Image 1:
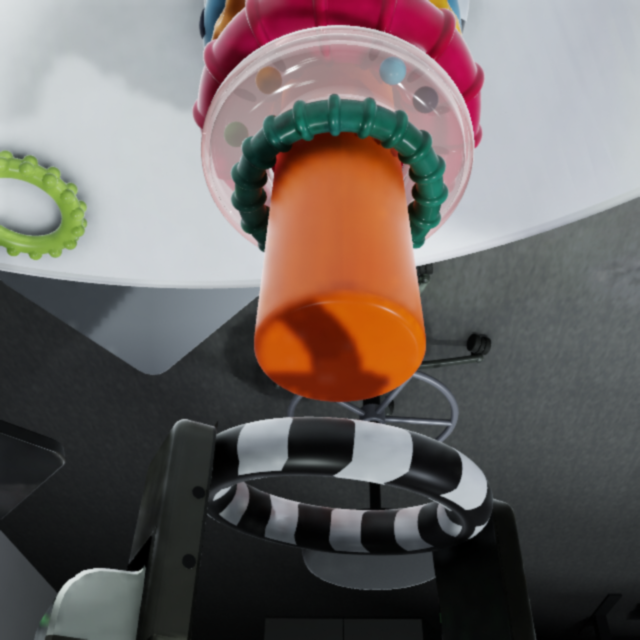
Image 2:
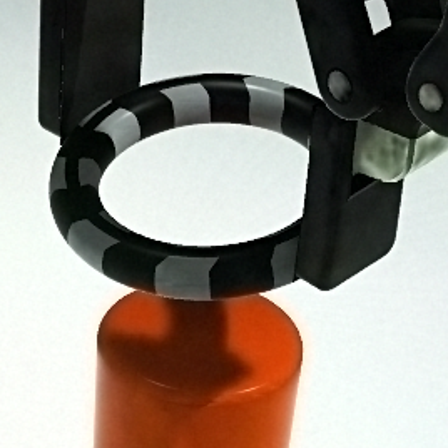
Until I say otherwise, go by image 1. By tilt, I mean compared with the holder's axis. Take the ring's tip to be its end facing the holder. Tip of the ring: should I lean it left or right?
Left.
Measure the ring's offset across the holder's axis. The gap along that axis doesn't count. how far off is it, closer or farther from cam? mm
closer, 0.7 mm
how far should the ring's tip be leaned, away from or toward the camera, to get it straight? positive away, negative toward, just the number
+10°
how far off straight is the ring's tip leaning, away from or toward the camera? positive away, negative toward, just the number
-10°
